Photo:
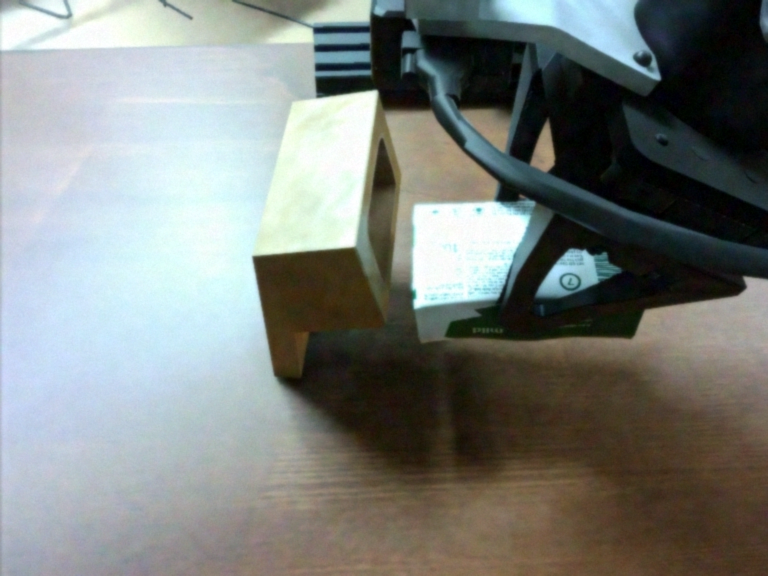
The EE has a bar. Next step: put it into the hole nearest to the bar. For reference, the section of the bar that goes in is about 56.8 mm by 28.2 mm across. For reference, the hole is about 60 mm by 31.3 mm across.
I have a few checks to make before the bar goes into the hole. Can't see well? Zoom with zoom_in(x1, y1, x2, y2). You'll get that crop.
zoom_in(300, 30, 720, 450)
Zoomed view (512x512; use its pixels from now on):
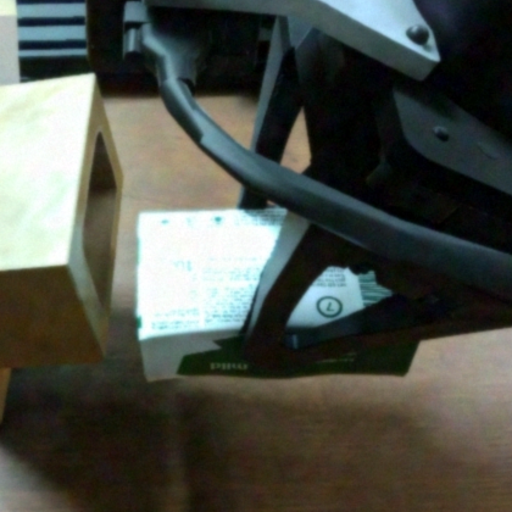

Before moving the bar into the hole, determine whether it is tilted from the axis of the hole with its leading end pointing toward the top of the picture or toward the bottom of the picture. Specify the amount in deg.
3.6 degrees up

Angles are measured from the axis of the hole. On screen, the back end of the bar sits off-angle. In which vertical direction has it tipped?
Down

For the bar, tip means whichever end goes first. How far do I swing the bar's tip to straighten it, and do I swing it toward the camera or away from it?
8.6°, away from the camera

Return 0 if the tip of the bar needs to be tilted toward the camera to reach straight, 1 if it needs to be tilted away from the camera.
1
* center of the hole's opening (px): (100, 213)
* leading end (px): (138, 291)
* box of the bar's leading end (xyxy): [136, 214, 140, 366]
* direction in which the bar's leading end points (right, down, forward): [-1.00, 0.02, 0.08]
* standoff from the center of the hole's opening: 10.5 mm
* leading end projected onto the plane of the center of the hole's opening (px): (108, 293)
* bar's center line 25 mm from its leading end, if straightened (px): (213, 285)
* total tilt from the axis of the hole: 9.3 degrees
